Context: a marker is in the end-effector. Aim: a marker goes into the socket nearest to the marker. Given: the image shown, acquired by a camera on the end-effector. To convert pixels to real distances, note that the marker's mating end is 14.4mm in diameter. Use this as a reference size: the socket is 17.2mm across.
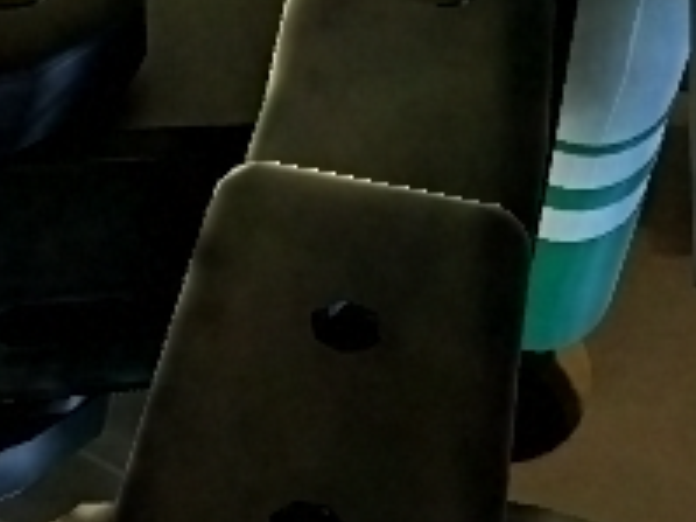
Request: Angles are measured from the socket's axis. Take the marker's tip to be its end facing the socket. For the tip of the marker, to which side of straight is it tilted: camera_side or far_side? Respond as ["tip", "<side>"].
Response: ["tip", "camera_side"]
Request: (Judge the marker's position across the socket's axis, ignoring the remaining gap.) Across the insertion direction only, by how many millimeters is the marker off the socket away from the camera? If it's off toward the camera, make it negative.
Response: +4.5 mm
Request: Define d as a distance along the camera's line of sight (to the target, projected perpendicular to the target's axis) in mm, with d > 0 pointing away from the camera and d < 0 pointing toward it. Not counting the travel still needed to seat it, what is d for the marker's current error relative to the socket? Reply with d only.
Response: 4.5
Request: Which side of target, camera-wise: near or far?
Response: Far.
